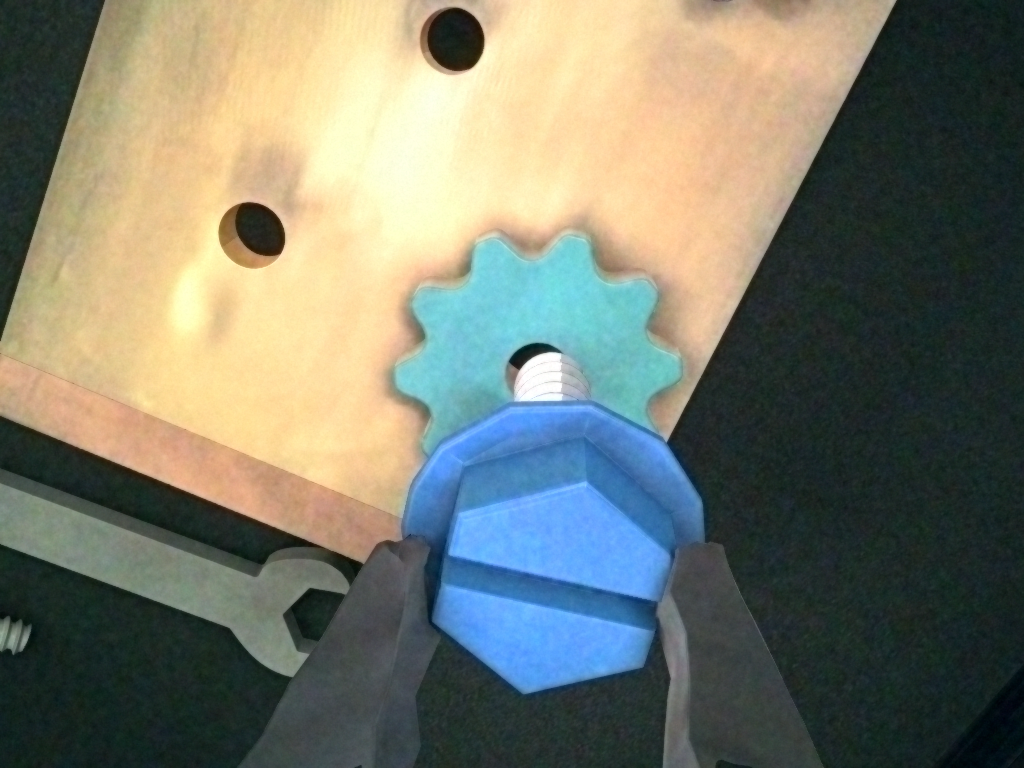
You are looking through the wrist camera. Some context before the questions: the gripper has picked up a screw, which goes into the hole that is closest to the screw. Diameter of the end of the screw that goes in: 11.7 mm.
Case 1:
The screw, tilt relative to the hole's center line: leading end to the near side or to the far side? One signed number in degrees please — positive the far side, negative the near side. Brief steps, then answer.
If it were straight, the screw would be seen about 18° from end-on
It's seen about 22° from end-on
Its tail end leans 22 - 18 = 4° to the far side, so its leading end points to the near side
So: -4
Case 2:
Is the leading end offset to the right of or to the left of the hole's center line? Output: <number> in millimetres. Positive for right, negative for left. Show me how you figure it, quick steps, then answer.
Leading end at [550, 382], hole at [538, 374]
Gap along the axis ≈ 32.9 mm
Pushed straight in, it lands at [550, 326]
Its miss has a component of 11.1 px right
Scale that way ≈ 5.46 px/mm
Offset = 11.1 / 5.46 = 2.0 mm
So: 2.0
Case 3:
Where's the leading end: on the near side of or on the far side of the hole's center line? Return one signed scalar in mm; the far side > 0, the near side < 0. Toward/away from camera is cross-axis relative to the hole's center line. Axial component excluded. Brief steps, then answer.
Leading end at [550, 382], hole at [538, 374]
Gap along the axis ≈ 32.9 mm
Pushed straight in, it lands at [550, 326]
Its miss has a component of 48.0 px to the near side
Scale that way ≈ 5.24 px/mm
Offset = 48.0 / 5.24 = 9.2 mm
So: -9.2
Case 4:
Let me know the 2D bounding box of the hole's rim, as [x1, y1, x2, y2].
[506, 343, 570, 404]
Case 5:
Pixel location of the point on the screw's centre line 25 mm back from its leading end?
[550, 453]
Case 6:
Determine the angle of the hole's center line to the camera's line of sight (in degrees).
18
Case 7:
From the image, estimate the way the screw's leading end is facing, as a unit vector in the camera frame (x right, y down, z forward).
[0.03, -0.38, 0.92]
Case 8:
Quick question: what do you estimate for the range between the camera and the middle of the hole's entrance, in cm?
20.9 cm
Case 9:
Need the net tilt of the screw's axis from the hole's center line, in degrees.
4
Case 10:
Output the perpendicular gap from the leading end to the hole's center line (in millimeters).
9.4
